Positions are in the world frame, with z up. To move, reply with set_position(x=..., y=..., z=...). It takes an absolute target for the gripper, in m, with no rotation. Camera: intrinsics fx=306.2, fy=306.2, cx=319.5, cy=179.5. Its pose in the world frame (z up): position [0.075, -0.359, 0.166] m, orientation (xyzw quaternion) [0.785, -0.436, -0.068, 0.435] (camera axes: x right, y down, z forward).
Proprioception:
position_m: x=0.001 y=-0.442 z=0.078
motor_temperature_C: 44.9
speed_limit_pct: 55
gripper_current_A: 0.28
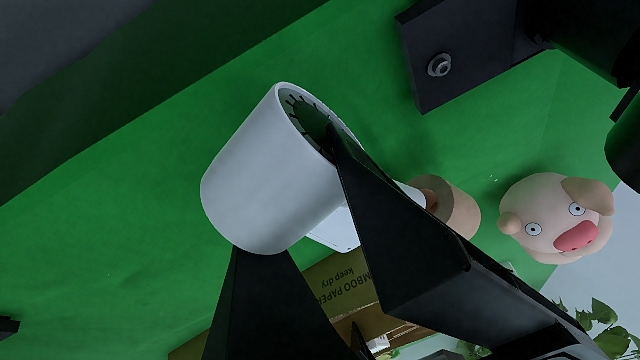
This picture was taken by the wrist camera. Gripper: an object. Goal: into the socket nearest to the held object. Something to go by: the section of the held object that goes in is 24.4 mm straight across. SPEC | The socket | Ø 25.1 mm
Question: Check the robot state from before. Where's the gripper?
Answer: x=0.001 y=-0.442 z=0.078

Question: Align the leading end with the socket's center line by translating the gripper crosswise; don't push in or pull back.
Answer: set_position(x=0.004, y=-0.442, z=0.076)

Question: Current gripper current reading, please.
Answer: 0.28 A
